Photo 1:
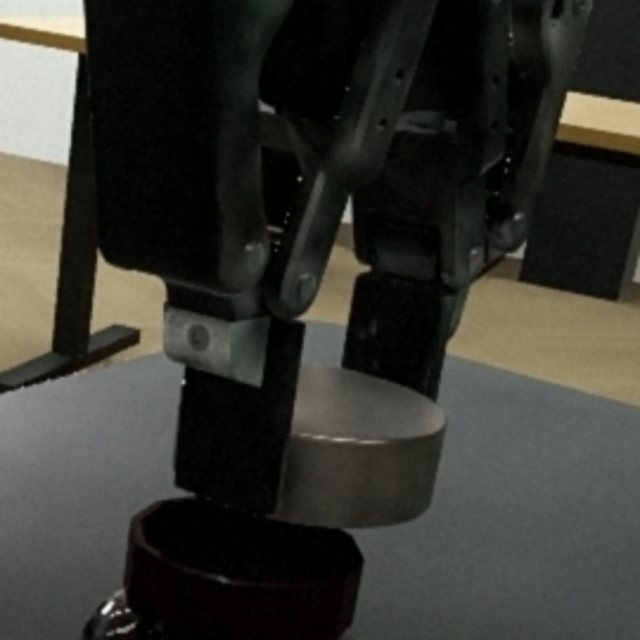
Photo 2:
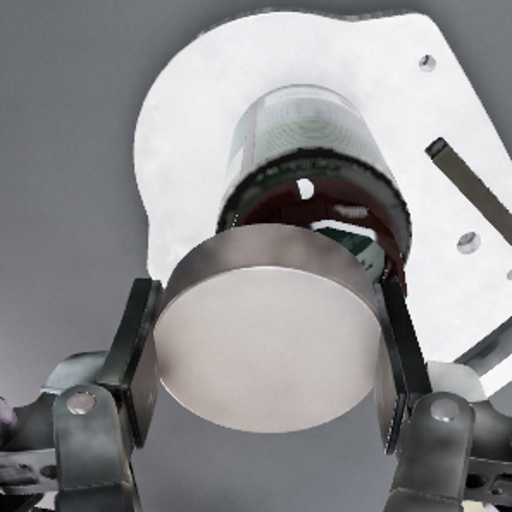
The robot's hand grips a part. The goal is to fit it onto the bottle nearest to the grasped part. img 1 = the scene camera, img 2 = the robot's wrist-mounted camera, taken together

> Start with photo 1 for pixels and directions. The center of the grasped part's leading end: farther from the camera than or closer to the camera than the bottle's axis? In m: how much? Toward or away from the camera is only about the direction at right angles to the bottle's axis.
farther, 0.0112 m
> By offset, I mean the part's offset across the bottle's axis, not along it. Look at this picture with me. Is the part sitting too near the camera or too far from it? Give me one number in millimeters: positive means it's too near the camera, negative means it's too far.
-11.2 mm
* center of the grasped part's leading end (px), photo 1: (301, 479)
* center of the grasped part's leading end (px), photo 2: (269, 314)
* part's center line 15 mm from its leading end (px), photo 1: (312, 410)
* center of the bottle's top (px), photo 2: (321, 296)
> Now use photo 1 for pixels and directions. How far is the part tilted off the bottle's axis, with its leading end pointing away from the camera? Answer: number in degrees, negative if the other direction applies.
-1
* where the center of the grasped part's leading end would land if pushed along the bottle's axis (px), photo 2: (269, 290)
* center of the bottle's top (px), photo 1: (247, 538)
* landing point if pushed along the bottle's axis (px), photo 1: (294, 525)
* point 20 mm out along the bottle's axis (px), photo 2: (328, 343)
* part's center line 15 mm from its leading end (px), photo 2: (268, 353)
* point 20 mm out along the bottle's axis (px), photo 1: (261, 446)
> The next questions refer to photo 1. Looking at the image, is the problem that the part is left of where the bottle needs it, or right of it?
It's right of it.
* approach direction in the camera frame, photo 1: [-0.14, 0.91, 0.39]
